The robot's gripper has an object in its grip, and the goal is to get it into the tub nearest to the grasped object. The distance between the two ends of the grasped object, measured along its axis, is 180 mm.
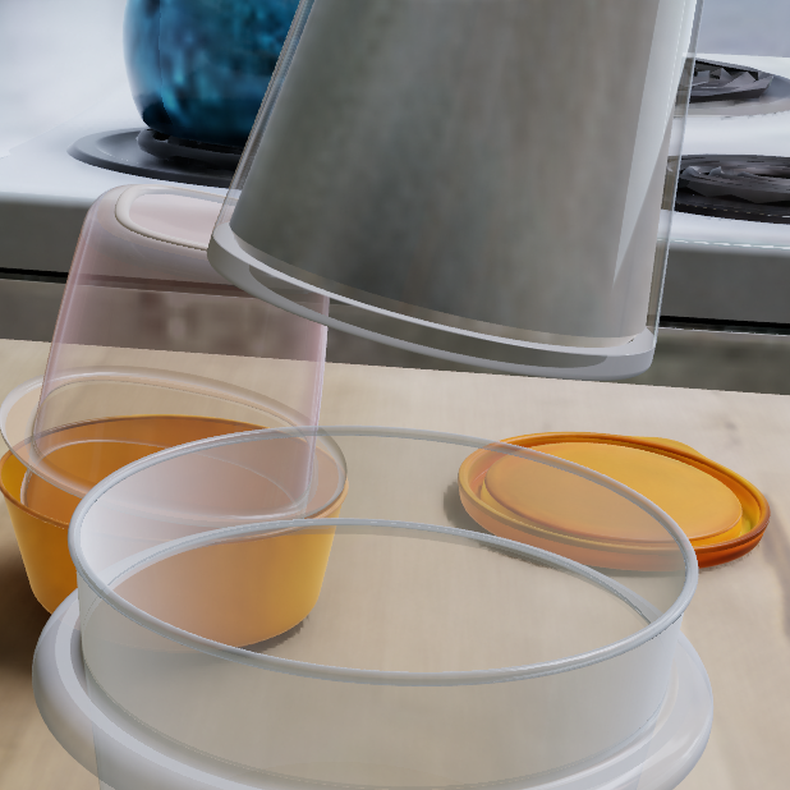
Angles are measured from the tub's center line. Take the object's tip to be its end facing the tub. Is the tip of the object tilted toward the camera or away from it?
toward

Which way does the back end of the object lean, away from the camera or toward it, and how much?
Away from the camera, 4 degrees.

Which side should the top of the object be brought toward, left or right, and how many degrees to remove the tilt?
Left, 10°

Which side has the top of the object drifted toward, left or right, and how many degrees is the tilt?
Right, 10°

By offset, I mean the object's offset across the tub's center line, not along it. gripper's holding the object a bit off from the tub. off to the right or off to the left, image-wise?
to the right

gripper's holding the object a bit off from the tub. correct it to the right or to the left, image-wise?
to the left

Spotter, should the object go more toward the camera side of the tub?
Yes

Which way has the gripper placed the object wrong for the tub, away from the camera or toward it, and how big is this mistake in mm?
Away from the camera, 12.5 mm.

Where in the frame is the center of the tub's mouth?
[382, 530]

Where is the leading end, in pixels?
[428, 307]

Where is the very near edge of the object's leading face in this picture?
[430, 358]

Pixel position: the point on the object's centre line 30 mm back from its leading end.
[486, 81]

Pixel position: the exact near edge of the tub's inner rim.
[369, 673]

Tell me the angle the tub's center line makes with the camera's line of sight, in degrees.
67°

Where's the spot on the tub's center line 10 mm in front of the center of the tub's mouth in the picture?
[387, 462]

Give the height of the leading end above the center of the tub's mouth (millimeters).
28.1 mm

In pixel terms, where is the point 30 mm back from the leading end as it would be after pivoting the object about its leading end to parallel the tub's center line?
[447, 76]

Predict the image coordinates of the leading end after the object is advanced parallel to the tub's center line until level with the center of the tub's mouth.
[413, 498]

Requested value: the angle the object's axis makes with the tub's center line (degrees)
11°
